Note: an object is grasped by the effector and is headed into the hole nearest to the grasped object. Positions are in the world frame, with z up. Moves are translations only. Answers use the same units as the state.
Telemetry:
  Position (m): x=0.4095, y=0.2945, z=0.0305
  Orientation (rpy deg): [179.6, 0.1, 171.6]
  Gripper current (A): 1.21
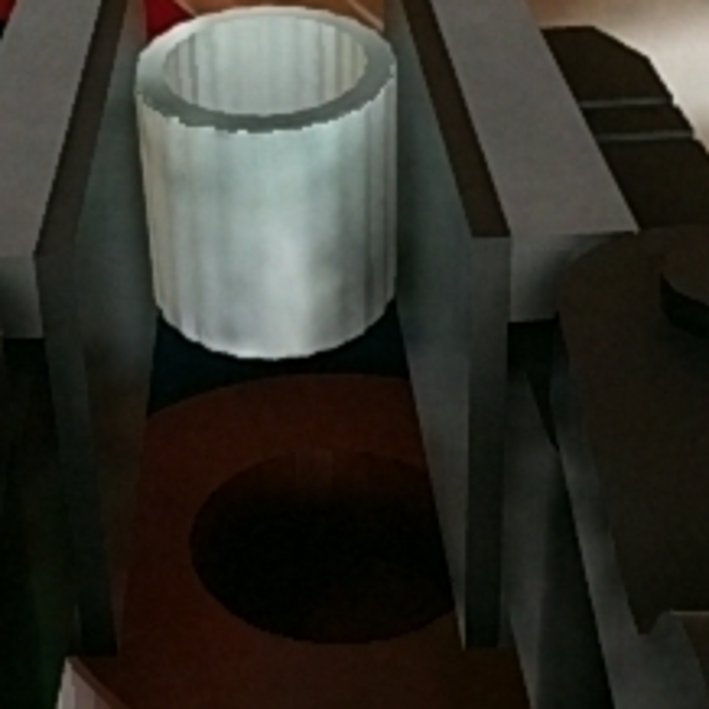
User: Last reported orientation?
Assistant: [179.6, 0.1, 171.6]

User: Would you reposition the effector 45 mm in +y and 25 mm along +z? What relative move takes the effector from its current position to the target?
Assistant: x=0.0000, y=0.0450, z=0.0250
